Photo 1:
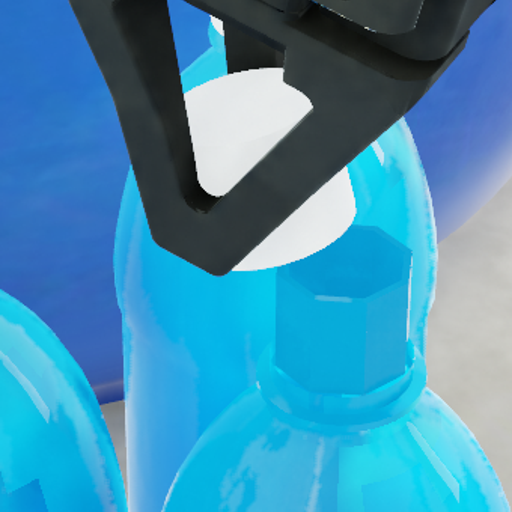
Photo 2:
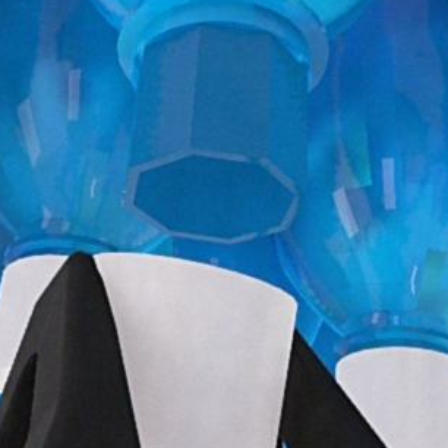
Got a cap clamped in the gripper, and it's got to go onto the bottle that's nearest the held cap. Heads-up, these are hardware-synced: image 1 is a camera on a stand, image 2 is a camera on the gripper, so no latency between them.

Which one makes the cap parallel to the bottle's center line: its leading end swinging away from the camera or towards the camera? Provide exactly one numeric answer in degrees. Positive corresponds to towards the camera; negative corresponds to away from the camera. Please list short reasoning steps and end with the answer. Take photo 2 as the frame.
If it were straight, the cap would be seen about 65° from end-on
It's seen about 79° from end-on
Its tail end leans 79 - 65 = 14° away from the camera, so its leading end points towards the camera
So: -14
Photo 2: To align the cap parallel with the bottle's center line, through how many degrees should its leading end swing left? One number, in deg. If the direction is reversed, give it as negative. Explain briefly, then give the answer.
Leading end at (189, 285)
20 mm back along its center line: (162, 427)
If it were straight, that would be at (179, 424)
The difference has a component of 17.4 px left
At about 7.47 px/mm, that's 17.4 / 7.47 = 2.3 mm
Its tail end leans asin(2.3 / 20) = 7° that way, so its leading end points right
So: 7
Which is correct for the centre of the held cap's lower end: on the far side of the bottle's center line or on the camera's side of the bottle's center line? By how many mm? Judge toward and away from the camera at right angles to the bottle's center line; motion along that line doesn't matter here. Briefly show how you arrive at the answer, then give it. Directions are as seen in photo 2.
Photo 2: leading end at (189, 285), bottle at (211, 199)
Photo 1: leading end at (271, 224), bottle at (344, 262)
Let g be the gap along the axis, d the offset away from photo 2's camera, and s the offset to the right in photo 2
s ≈ -2.3 mm
In photo 2 it looks 12.4 mm out along the axis: 0.86 g + 0.5 d + 0.01 s = 12.4
In photo 1 it looks -13.2 mm across the axis (right is positive): -1.0 d + 0.06 s = -13.2
Solving: g = 6.9 mm, d = 13.1 mm
So: 13.1 mm to the far side
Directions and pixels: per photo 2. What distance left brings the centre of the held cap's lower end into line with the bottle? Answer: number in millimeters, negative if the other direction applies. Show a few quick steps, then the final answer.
Leading end at (189, 285), bottle at (211, 199)
Gap along the axis ≈ 6.7 mm
Pushed straight on, it lands at (192, 243)
Its miss has a component of 16.0 px left
Scale that way ≈ 7.08 px/mm
Offset = 16.0 / 7.08 = 2.3 mm
So: -2.3
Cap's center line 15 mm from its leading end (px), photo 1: (252, 151)
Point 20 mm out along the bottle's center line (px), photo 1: (347, 169)
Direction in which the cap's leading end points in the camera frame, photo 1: [0.19, 0.87, 0.46]
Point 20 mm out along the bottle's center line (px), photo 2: (202, 340)
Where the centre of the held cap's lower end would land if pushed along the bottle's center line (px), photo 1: (271, 255)
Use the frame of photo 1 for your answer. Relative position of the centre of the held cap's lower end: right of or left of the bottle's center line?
Left
